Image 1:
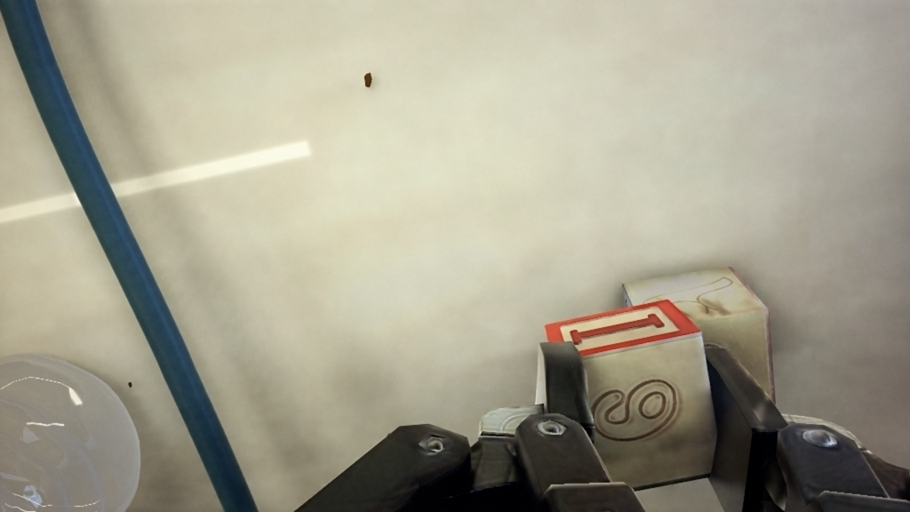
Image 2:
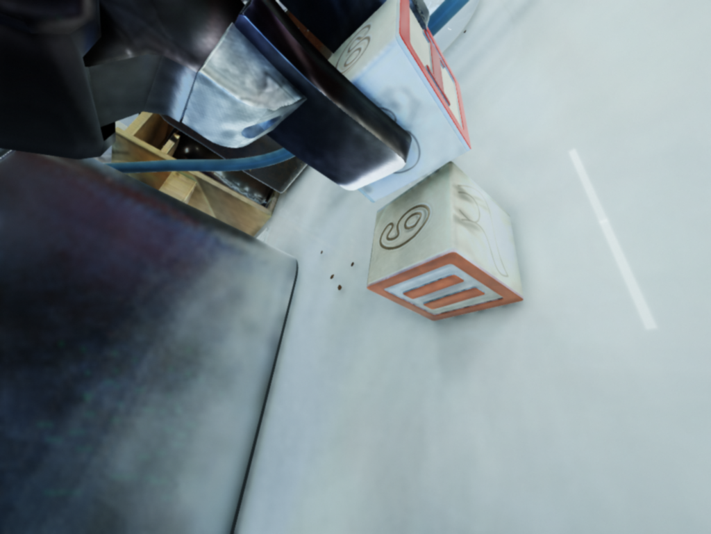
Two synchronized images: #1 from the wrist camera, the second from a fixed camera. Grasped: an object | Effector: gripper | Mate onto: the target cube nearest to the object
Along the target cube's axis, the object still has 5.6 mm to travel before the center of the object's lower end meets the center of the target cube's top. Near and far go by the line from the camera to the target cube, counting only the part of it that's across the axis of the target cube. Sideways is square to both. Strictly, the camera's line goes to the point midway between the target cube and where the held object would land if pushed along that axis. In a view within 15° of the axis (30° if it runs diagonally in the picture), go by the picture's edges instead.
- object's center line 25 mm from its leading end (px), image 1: (637, 411)
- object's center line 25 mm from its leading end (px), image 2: (359, 75)

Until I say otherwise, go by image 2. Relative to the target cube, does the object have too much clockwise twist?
No.
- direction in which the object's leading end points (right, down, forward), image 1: [0.04, -0.16, 0.99]

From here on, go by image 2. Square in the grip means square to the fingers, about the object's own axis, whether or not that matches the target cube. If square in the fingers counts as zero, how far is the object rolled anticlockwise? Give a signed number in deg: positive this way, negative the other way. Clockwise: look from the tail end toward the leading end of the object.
+13
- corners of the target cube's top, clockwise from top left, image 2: (375, 211), (451, 159), (454, 251), (364, 288)
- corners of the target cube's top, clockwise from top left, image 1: (641, 327), (770, 308), (777, 421), (655, 437)
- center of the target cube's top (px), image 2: (406, 226)
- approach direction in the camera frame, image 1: [0.04, -0.31, 0.95]
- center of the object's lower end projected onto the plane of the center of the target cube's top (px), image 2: (428, 157)
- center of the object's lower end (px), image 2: (415, 146)

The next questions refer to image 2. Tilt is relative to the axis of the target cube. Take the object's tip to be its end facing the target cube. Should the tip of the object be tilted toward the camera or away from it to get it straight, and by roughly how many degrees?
Toward the camera, 6°

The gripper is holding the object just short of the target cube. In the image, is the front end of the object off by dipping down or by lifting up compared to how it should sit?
down
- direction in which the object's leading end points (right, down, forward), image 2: [0.68, 0.43, 0.59]
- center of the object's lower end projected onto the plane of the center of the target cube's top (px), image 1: (613, 362)
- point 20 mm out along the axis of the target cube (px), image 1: (736, 416)
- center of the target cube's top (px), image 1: (710, 375)

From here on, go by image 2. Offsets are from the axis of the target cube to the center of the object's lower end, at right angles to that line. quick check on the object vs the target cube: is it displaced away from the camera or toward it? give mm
away from the camera, 15 mm
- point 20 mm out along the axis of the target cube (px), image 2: (350, 187)
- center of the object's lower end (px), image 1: (616, 372)
